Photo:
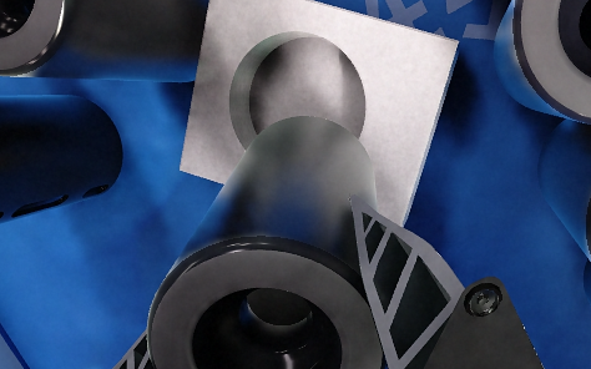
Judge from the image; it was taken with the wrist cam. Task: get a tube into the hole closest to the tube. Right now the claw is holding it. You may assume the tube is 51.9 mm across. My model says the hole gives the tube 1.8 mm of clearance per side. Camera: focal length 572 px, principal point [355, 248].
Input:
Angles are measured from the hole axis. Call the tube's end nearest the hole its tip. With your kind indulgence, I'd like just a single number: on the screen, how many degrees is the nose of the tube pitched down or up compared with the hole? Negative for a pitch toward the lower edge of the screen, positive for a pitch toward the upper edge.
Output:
+13°
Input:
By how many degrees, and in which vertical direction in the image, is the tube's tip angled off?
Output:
13° up
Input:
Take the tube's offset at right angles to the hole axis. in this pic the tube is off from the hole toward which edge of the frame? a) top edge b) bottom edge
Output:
b
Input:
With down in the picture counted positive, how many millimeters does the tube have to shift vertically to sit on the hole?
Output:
-29 mm
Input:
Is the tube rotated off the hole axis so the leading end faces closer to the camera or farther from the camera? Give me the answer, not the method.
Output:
farther
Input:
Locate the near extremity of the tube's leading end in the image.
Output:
[371, 161]
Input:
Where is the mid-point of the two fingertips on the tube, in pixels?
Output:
[283, 259]
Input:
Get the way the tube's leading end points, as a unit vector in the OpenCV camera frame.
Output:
[0.00, -0.43, 0.90]
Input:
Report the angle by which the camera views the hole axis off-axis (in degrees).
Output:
16°
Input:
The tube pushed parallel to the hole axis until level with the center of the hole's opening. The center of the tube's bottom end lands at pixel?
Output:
[313, 179]
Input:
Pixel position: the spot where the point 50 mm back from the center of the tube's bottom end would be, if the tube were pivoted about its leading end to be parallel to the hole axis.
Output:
[264, 206]
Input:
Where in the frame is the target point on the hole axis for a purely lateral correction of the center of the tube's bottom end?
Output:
[289, 107]
